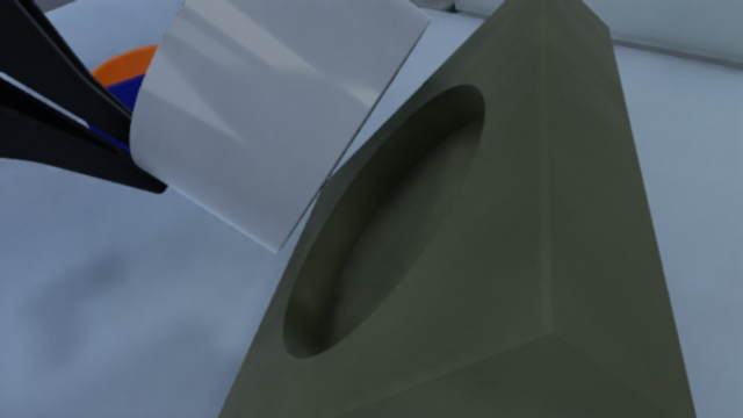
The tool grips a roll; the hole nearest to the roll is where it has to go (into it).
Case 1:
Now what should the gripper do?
Tilt the roll's back end 10° towards the camera, pivoting on its leading end. Move the roll 14.0 mm down in the image and 22.9 mm towards the camera. Then push it straight in.
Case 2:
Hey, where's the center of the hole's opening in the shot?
[372, 212]
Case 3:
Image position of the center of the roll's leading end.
[353, 139]
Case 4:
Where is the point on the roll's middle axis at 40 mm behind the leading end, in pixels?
[241, 64]
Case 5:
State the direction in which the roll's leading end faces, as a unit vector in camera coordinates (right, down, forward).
[0.83, 0.55, 0.10]
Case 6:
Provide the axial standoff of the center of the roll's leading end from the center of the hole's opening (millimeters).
11.5 mm
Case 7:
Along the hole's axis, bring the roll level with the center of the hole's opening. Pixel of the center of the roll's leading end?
[382, 161]
